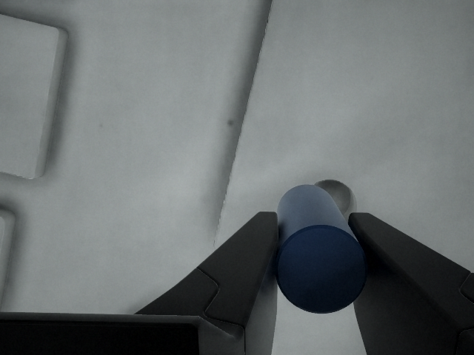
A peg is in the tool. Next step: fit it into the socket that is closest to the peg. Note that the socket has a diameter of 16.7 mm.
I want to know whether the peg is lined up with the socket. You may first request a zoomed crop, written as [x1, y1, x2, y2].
[220, 130, 390, 300]
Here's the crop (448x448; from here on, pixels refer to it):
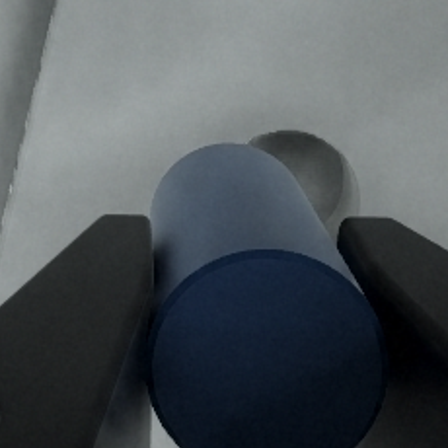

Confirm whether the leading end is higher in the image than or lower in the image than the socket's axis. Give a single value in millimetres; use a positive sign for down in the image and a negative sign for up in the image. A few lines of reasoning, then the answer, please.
Leading end at (228, 219), socket at (286, 201)
Gap along the axis ≈ 21.6 mm
Pushed straight in, it lands at (219, 179)
Its miss has a component of 20.9 px up in the image
Scale that way ≈ 8.31 px/mm
Offset = 20.9 / 8.31 = 2.5 mm
Final answer: -2.5

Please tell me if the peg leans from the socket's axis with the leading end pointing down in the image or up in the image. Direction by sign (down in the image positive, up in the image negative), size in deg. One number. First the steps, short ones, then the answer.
Leading end at (228, 219)
30 mm back along its center line: (246, 292)
If it were straight, that would be at (245, 302)
The difference has a component of 10.0 px up in the image
At about 12.06 px/mm, that's 10.0 / 12.06 = 0.8 mm
Its tail end leans asin(0.8 / 30) = 2° that way, so its leading end points down in the image
Final answer: 2

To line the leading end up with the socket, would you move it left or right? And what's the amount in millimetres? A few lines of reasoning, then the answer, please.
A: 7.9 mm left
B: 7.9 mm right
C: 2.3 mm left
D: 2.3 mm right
Leading end at (228, 219), socket at (286, 201)
Gap along the axis ≈ 21.6 mm
Pushed straight in, it lands at (219, 179)
Its miss has a component of 67.4 px left
Scale that way ≈ 8.56 px/mm
Offset = 67.4 / 8.56 = 7.9 mm
Final answer: B

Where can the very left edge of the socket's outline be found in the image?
(214, 199)

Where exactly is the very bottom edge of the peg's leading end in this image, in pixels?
(226, 296)

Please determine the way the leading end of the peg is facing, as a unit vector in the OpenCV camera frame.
[0.09, -0.13, 0.99]

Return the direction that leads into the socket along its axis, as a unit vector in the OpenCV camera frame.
[0.09, -0.15, 0.98]

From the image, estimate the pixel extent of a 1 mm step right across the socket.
8.6

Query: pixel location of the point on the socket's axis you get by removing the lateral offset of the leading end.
(305, 245)
